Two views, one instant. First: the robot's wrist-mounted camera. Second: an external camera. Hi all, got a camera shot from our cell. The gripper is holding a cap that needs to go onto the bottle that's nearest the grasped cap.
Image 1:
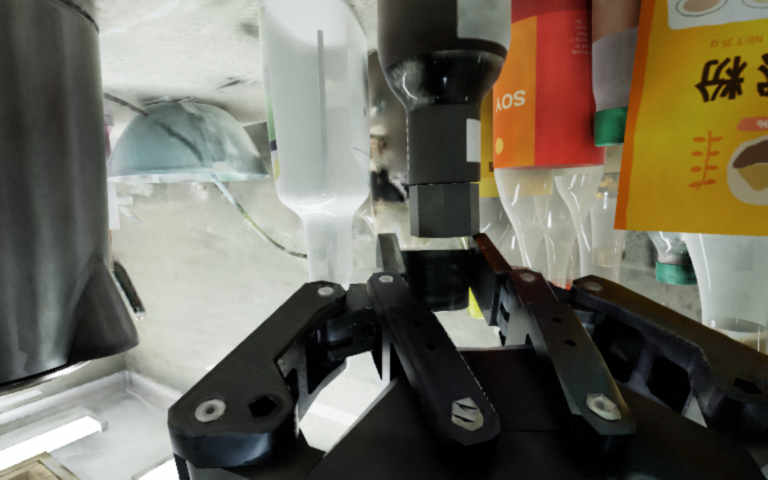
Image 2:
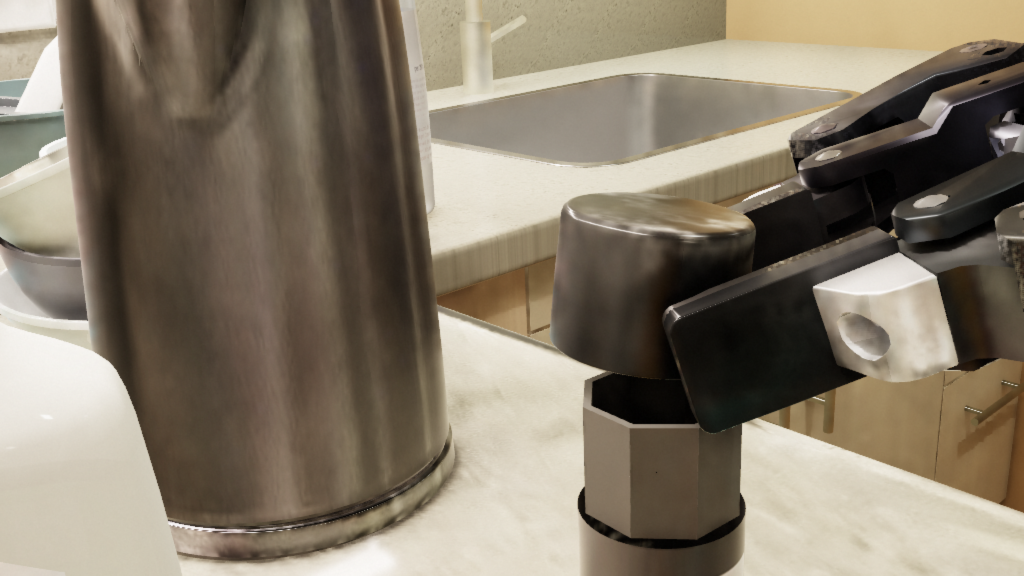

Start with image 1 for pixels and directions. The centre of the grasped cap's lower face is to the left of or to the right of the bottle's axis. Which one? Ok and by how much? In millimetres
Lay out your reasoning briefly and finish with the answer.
Leading end at (429, 249), bottle at (444, 234)
Gap along the axis ≈ 6.3 mm
Pushed straight on, it lands at (428, 234)
Its miss has a component of 16.2 px left
Scale that way ≈ 2.4 px/mm
Offset = 16.2 / 2.4 = 6.8 mm
Answer: 6.8 mm left
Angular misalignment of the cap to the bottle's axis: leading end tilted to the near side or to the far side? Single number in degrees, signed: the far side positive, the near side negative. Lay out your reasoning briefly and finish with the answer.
Leading end at (429, 249)
20 mm back along its center line: (430, 297)
If it were straight, that would be at (430, 295)
The difference has a component of 1.5 px to the near side
At about 0.58 px/mm, that's 1.5 / 0.58 = 2.6 mm
Its rear end leans asin(2.6 / 20) = 7° that way, so its leading end points to the far side
Answer: 7
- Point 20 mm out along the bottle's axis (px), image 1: (446, 281)
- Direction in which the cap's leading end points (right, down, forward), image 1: [-0.02, -1.00, 0.02]
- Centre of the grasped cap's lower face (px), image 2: (644, 345)
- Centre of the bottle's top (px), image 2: (660, 393)
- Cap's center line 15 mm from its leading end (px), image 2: (653, 264)
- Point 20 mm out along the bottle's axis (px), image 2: (661, 283)
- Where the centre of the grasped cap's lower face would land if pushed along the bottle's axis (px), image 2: (644, 378)
